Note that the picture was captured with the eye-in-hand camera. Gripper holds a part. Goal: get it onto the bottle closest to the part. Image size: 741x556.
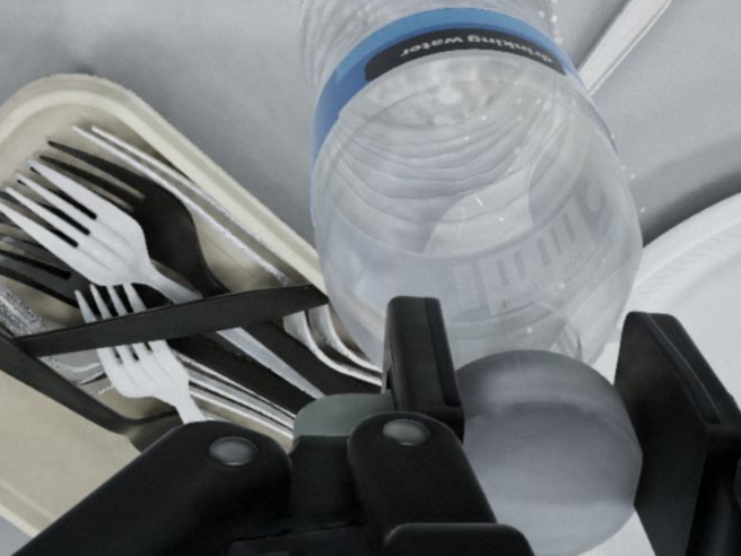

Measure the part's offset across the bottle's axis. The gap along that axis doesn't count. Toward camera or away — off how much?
5 mm toward the camera.

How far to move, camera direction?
5 mm away from the camera.
